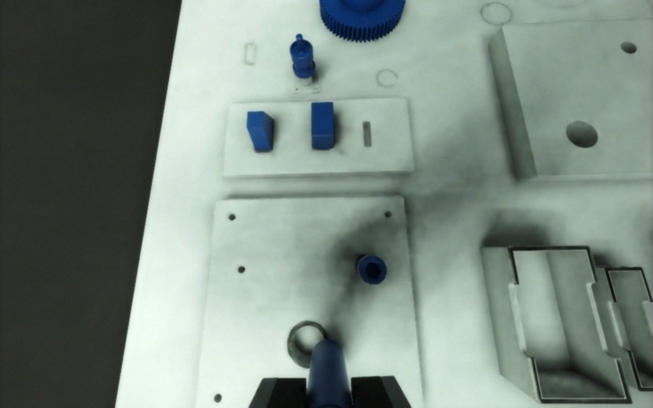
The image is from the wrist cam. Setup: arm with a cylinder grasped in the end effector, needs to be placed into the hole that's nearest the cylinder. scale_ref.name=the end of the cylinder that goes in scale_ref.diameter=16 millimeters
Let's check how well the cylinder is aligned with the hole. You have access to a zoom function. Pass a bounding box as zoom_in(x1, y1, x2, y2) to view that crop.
zoom_in(270, 288, 390, 408)
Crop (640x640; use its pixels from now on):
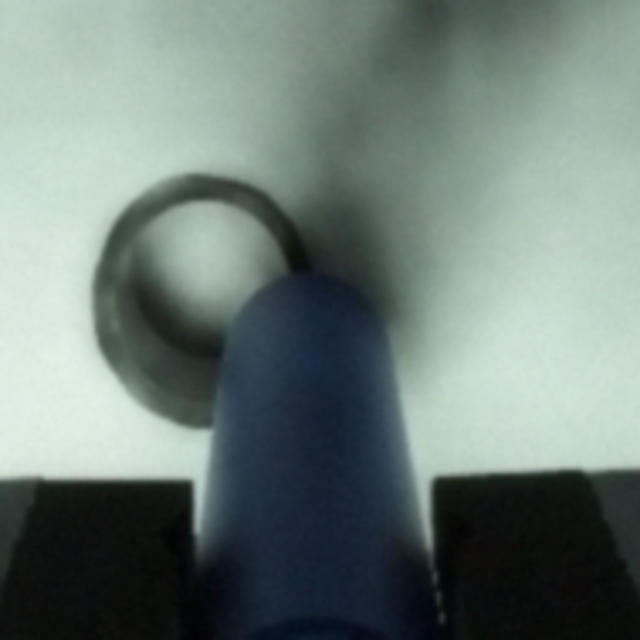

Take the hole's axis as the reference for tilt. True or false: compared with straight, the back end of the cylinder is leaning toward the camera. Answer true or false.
true

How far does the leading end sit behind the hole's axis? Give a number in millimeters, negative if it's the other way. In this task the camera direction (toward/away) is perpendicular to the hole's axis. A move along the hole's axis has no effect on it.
3

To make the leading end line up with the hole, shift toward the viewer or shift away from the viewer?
toward

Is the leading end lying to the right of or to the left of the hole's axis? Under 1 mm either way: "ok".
right

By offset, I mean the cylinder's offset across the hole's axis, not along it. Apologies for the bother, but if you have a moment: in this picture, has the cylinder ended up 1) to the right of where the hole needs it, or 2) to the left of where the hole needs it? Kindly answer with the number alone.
1

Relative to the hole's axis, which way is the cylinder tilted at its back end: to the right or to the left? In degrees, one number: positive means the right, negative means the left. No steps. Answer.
1

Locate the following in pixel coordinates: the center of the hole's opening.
x=204, y=299

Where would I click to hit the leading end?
x=307, y=366

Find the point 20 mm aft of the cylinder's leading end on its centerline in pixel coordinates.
x=309, y=489

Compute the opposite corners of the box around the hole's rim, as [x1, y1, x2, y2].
[115, 200, 292, 400]

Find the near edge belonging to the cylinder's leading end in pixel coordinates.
x=320, y=270

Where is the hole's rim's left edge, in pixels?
x=116, y=282

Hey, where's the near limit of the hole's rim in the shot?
x=219, y=201

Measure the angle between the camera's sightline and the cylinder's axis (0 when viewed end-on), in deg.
22°

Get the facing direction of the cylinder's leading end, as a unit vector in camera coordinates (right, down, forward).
[0.00, 0.24, 0.97]

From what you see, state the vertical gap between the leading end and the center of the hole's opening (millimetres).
1 mm

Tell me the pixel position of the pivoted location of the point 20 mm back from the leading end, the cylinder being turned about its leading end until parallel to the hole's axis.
x=301, y=501

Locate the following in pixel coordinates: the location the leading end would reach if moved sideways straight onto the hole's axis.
x=202, y=304

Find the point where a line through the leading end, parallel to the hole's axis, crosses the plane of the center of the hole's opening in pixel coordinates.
x=308, y=359
